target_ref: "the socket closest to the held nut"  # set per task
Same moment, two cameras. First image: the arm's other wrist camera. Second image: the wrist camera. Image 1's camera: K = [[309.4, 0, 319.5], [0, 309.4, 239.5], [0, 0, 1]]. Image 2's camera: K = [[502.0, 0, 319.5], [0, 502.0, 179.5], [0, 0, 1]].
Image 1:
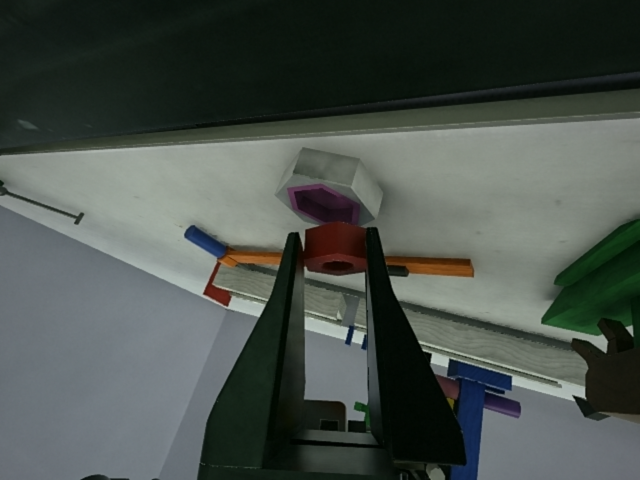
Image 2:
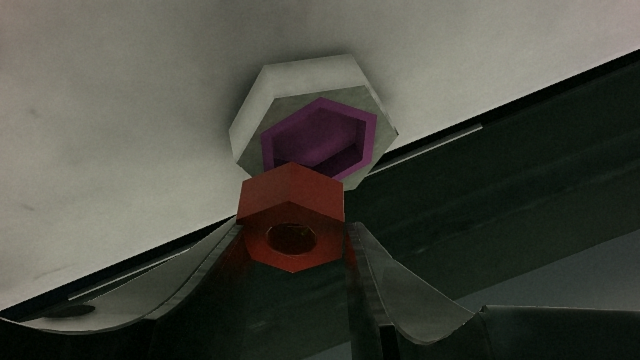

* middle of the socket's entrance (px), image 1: (323, 207)
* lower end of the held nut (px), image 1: (338, 236)
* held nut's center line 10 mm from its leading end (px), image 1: (338, 257)
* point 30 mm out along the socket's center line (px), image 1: (304, 263)
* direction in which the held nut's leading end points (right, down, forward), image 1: [0.03, -0.93, 0.38]
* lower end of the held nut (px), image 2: (293, 200)
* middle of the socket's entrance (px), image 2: (319, 149)
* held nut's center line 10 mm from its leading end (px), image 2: (291, 228)
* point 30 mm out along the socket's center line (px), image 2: (346, 226)
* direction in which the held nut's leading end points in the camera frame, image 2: [0.02, -0.73, 0.69]
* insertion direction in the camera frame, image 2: [-0.24, -0.72, 0.65]
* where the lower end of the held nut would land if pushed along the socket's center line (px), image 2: (283, 164)
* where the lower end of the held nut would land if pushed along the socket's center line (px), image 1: (346, 208)

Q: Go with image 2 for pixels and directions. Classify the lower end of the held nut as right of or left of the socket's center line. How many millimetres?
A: left, 12 mm

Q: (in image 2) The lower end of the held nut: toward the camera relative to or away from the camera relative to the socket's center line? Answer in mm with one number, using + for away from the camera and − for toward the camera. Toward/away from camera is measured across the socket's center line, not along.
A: 2

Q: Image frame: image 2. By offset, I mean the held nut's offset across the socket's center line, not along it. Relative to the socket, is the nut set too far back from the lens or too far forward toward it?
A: Too far back from the lens, 2 mm.

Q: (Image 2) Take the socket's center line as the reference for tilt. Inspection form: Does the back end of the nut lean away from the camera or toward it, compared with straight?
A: The back end leans 4° toward the camera.

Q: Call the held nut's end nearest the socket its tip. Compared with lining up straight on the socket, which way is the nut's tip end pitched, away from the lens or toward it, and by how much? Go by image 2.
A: Away from the lens, 4°
